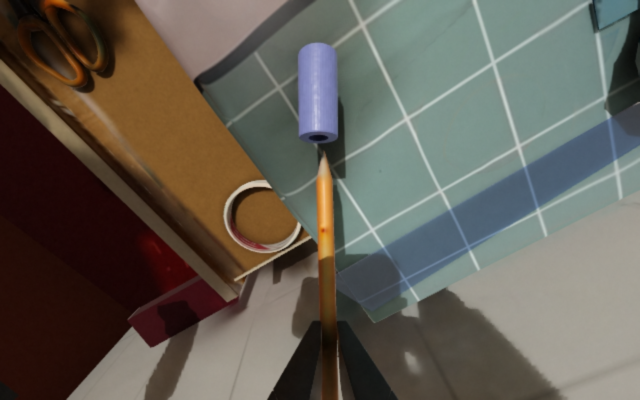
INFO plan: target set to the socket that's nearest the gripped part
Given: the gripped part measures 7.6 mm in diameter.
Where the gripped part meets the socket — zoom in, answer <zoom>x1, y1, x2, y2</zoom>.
<zoom>260, 90, 360, 190</zoom>
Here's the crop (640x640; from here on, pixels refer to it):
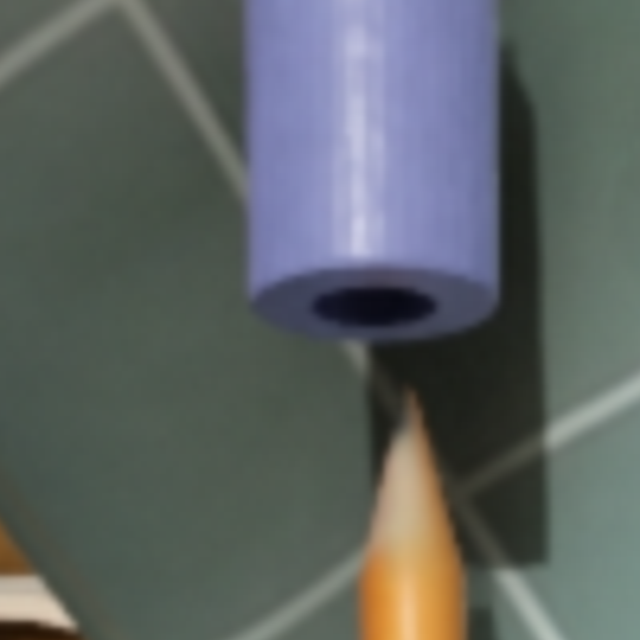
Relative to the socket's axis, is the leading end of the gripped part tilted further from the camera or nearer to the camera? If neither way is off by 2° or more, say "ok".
further
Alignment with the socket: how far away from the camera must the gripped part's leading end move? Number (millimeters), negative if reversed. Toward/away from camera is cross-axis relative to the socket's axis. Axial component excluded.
-6
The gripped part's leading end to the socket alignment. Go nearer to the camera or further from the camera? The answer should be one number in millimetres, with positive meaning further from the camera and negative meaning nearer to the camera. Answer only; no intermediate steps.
-6
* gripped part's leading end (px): (407, 386)
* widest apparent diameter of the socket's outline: 126 px
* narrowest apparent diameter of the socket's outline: 39 px
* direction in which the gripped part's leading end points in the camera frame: [-0.02, -1.00, 0.08]
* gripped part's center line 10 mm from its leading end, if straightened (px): (408, 520)
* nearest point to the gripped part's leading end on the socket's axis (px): (375, 365)
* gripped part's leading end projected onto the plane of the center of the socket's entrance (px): (406, 331)
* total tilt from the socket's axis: 5°
